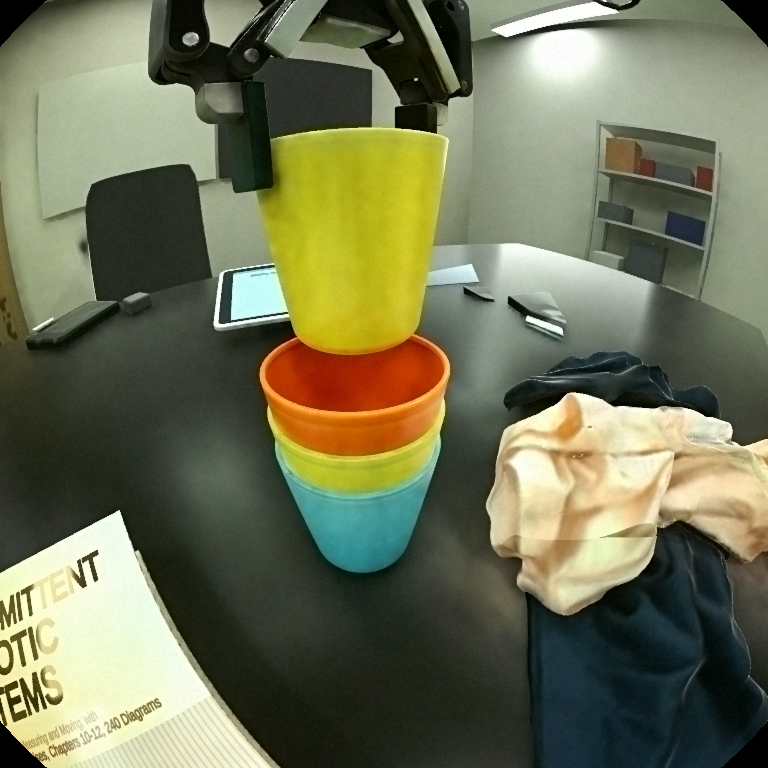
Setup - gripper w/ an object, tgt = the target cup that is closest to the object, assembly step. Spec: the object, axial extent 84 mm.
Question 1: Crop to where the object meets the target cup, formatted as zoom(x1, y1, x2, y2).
zoom(170, 110, 560, 500)
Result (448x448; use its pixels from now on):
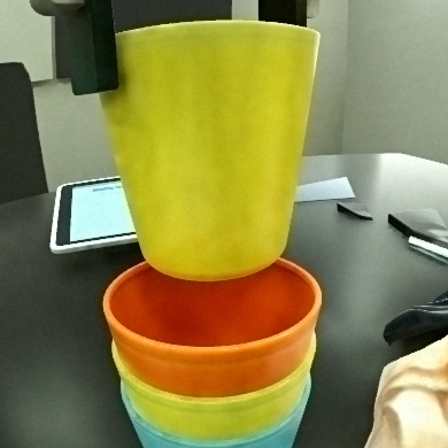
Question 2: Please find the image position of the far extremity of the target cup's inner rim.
(211, 249)
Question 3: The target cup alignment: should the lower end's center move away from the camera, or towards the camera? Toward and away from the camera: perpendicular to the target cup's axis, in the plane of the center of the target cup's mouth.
towards
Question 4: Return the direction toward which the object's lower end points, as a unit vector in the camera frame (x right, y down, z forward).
[0.02, 0.83, 0.56]
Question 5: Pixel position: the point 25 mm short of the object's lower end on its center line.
(211, 192)
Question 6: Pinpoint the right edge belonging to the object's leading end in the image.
(278, 249)
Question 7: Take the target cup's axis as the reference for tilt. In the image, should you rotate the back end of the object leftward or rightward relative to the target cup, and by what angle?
Rightward, 1.8°
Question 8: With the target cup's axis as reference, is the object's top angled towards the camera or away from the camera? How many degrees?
3.2° towards
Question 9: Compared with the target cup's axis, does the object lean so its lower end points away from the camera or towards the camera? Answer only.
away
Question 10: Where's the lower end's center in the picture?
(214, 252)
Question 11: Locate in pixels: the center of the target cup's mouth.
(211, 287)
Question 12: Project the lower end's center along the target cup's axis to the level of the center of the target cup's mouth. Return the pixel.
(214, 262)
